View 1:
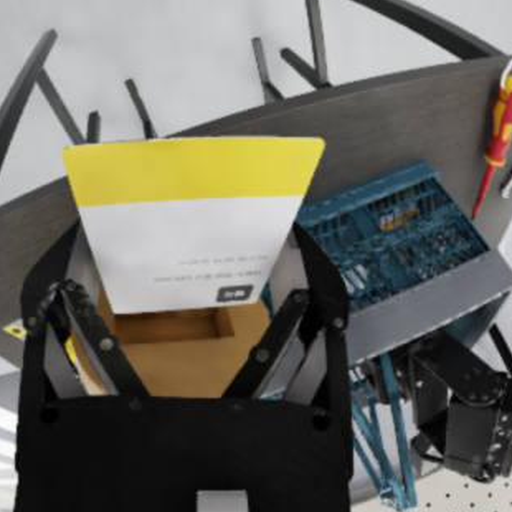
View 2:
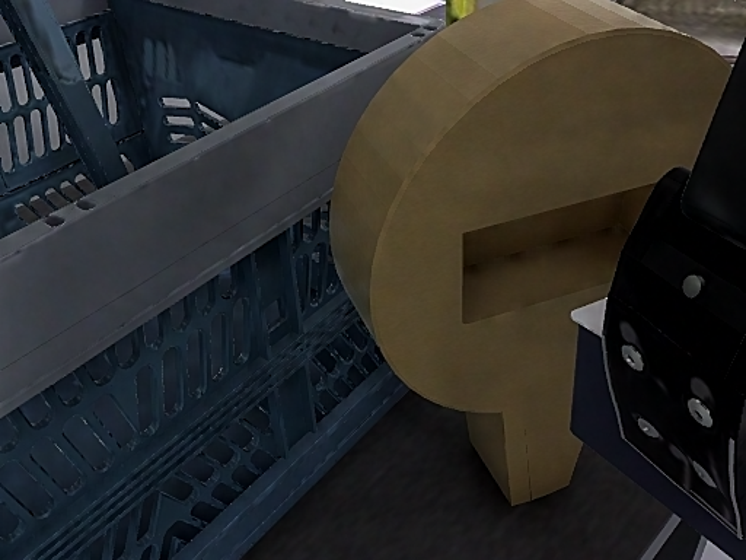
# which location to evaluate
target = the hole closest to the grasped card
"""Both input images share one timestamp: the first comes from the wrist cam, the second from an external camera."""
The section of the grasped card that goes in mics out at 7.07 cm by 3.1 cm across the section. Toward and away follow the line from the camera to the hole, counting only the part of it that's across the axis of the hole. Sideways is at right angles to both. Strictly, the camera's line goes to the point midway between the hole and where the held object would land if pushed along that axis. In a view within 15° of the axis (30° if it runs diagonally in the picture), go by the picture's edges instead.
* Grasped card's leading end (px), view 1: (182, 281)
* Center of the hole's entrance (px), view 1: (173, 318)
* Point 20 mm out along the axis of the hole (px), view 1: (177, 299)
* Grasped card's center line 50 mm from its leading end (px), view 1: (185, 222)
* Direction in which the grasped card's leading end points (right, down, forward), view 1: [-0.02, 0.51, 0.86]
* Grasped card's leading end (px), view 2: (677, 324)
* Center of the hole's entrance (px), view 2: (575, 249)
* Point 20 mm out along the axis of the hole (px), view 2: (617, 289)
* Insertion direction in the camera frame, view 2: [-0.35, -0.55, 0.76]
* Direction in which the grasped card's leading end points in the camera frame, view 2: [-0.47, -0.37, 0.80]
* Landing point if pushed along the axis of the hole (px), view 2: (579, 236)
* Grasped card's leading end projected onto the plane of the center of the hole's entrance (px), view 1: (173, 324)
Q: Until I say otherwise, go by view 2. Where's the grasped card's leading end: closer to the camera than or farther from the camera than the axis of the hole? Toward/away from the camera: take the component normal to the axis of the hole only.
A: Closer
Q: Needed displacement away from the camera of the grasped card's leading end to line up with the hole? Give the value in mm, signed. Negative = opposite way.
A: 3
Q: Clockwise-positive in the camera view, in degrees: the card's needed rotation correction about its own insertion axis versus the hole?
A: -3°
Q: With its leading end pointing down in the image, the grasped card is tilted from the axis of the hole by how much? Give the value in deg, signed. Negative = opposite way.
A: 12
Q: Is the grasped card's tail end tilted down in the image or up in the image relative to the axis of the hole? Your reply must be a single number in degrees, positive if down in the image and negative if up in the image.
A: -12
